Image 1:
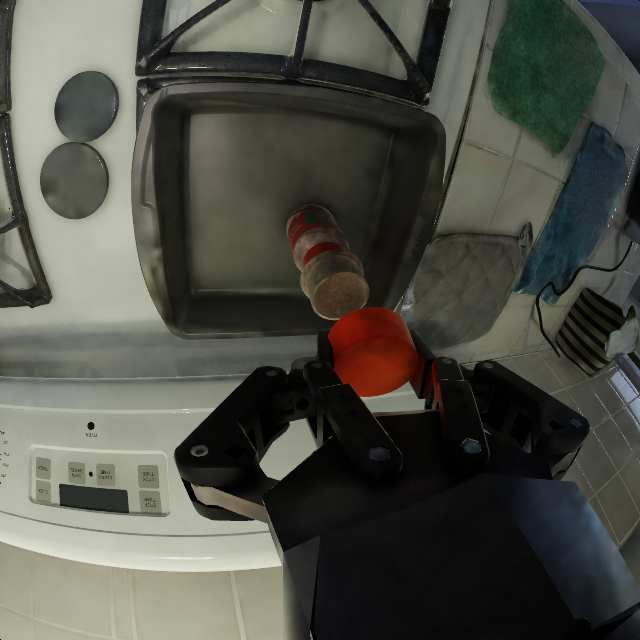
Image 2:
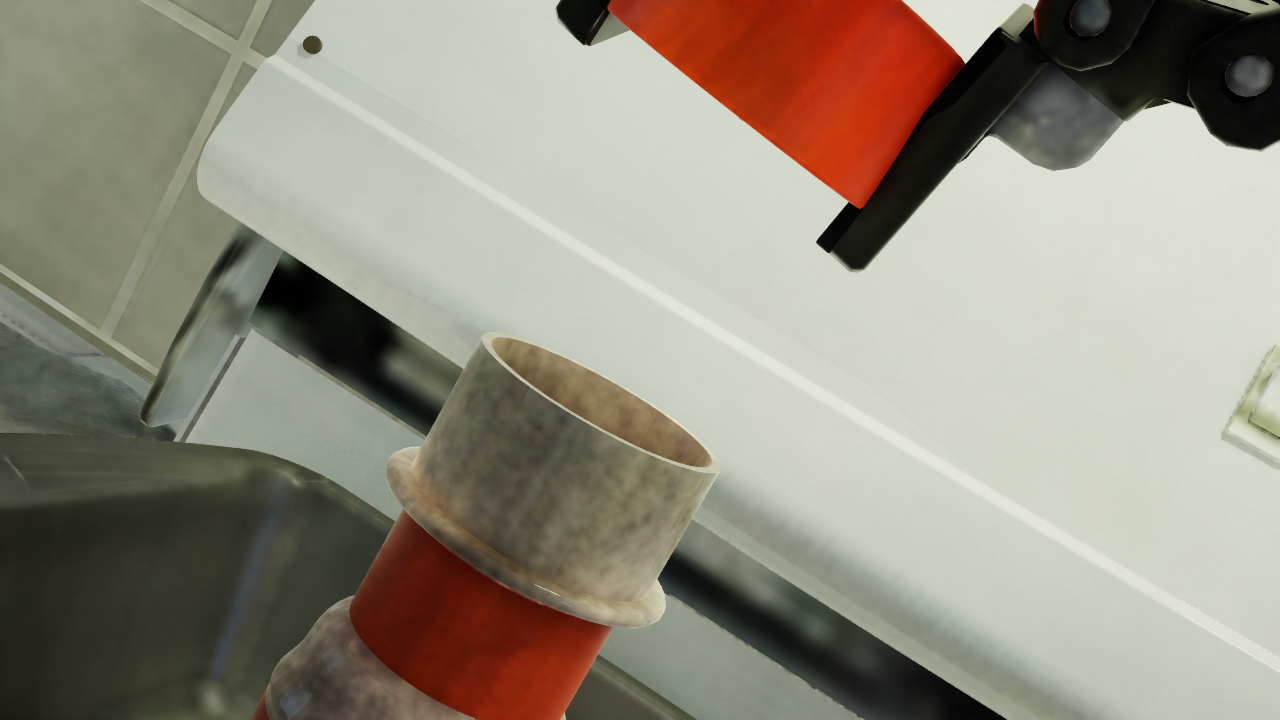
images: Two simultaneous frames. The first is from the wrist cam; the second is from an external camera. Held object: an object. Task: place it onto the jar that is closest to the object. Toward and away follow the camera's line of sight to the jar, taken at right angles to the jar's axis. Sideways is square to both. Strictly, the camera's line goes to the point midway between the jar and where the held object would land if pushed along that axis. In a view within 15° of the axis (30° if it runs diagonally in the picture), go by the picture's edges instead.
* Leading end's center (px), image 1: [368, 339]
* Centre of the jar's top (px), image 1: [341, 297]
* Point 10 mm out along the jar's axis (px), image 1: [345, 307]
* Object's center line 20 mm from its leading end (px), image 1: [374, 367]
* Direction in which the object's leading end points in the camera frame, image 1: [-0.05, -0.65, 0.76]
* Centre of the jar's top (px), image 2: [603, 399]
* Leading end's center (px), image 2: [735, 110]
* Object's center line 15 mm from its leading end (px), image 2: [806, 19]
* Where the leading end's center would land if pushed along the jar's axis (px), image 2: [580, 394]
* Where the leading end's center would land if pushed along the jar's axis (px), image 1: [345, 290]
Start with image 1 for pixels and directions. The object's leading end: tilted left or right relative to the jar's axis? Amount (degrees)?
Right, 8 degrees
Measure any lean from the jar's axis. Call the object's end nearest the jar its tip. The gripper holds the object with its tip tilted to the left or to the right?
The tip is tilted to the right.
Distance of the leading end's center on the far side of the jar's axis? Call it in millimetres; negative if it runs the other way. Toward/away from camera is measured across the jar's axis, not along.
-4
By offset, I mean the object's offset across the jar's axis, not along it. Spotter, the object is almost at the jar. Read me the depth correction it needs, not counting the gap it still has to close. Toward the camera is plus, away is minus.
-4 mm
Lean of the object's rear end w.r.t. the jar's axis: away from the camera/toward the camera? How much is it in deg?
Toward, 5 degrees
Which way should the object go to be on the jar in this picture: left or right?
left
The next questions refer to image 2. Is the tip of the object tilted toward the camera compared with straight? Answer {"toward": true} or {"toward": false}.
{"toward": false}
